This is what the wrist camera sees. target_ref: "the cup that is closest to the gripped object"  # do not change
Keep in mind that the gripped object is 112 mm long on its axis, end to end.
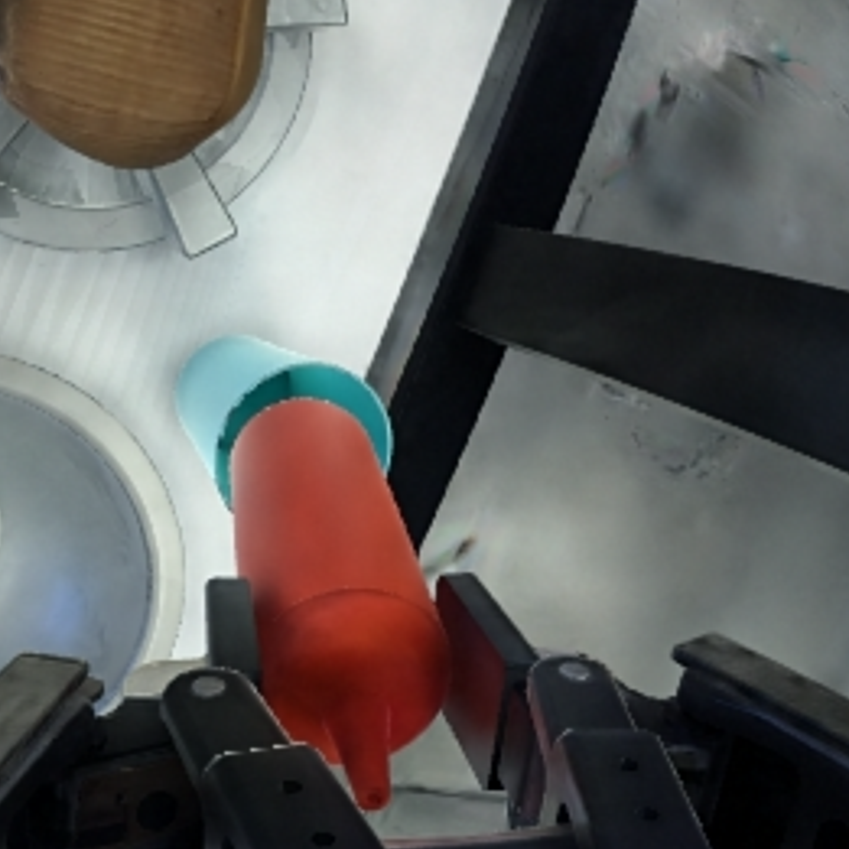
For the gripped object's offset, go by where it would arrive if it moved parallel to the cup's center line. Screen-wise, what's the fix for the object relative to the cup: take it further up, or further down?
Take it further down on the screen.

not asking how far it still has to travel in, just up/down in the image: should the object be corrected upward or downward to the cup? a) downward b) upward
a

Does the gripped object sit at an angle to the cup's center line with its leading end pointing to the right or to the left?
Right

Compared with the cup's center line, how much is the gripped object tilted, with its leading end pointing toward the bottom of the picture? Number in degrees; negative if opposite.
-7

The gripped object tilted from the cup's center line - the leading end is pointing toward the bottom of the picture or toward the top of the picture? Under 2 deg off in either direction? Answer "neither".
Up
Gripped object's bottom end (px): [301, 463]
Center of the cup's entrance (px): [306, 455]
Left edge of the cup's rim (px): [218, 461]
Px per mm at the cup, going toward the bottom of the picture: 3.7
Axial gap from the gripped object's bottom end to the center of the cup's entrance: 18.5 mm
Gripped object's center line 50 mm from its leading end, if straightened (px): [389, 541]
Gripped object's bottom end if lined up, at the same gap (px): [332, 477]
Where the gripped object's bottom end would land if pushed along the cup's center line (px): [276, 441]
